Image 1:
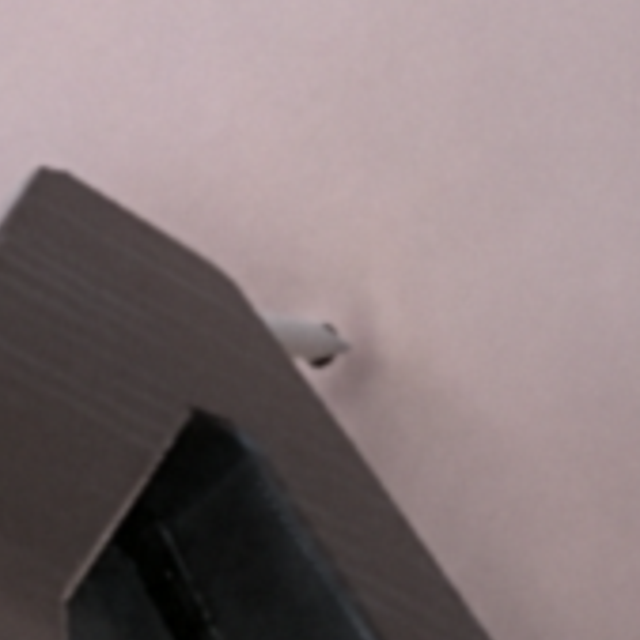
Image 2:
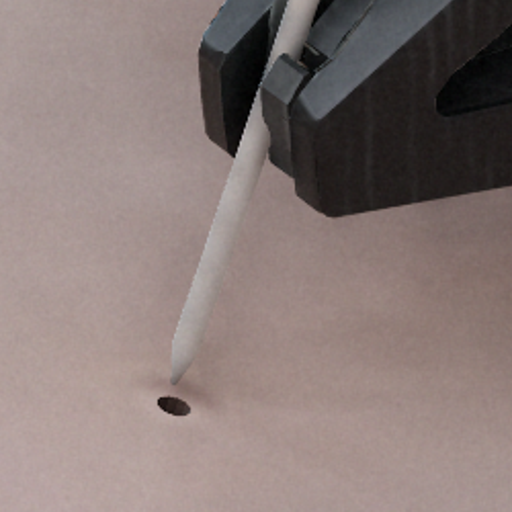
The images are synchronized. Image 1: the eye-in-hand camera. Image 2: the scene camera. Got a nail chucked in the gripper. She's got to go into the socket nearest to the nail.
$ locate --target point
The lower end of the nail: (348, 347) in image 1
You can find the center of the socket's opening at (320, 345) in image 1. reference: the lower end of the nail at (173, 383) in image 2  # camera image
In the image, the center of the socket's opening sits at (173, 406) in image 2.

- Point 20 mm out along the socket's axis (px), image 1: (56, 295)
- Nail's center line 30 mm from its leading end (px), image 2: (298, 17)
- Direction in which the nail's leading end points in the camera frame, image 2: [-0.29, 0.85, 0.45]
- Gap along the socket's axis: 0.5 mm
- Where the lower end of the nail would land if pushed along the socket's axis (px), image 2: (171, 389)
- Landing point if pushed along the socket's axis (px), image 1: (354, 348)
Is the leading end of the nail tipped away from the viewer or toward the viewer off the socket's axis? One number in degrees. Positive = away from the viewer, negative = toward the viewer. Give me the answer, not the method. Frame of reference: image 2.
1
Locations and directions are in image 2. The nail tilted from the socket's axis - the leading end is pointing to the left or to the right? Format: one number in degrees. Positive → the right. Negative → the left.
0
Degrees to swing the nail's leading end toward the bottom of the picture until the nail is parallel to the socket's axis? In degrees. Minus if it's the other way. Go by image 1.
0
